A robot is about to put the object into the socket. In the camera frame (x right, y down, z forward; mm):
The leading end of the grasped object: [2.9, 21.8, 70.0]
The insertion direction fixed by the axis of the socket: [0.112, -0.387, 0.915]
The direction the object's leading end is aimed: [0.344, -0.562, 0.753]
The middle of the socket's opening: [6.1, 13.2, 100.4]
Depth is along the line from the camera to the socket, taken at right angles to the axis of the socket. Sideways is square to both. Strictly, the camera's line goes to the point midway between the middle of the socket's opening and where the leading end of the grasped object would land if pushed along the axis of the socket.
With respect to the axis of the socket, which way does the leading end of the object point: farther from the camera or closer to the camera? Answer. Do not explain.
Closer
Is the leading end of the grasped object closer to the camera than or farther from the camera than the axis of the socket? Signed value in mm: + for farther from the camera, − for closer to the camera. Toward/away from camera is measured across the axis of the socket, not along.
-4
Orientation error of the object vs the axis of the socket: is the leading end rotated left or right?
Right
